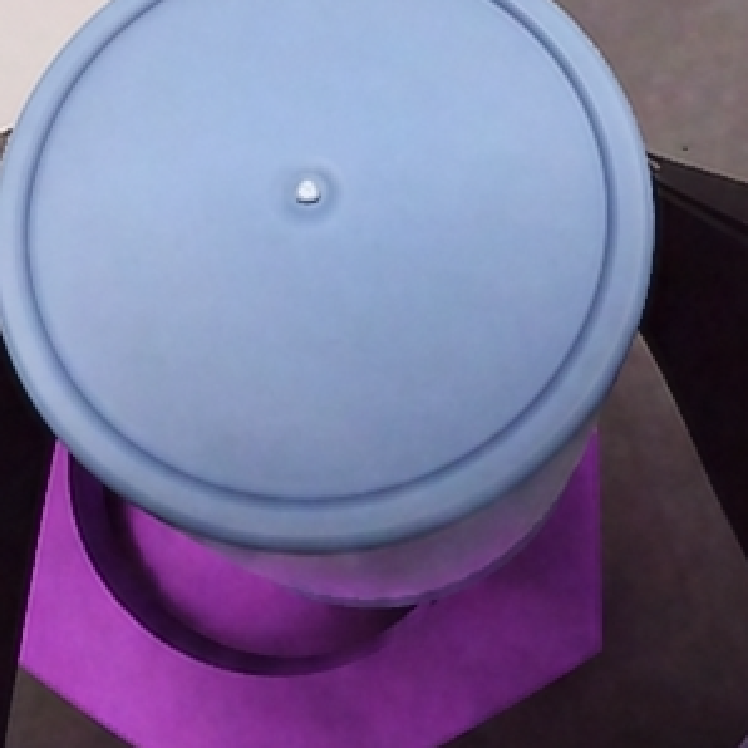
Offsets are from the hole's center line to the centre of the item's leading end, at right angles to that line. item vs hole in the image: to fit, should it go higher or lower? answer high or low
low
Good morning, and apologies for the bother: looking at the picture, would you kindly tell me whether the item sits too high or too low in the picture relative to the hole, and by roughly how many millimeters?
Too high, by 15.1 mm
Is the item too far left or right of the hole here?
right
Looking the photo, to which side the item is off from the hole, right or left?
Right
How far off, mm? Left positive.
-22.5 mm
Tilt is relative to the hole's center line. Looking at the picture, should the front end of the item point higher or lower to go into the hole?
higher
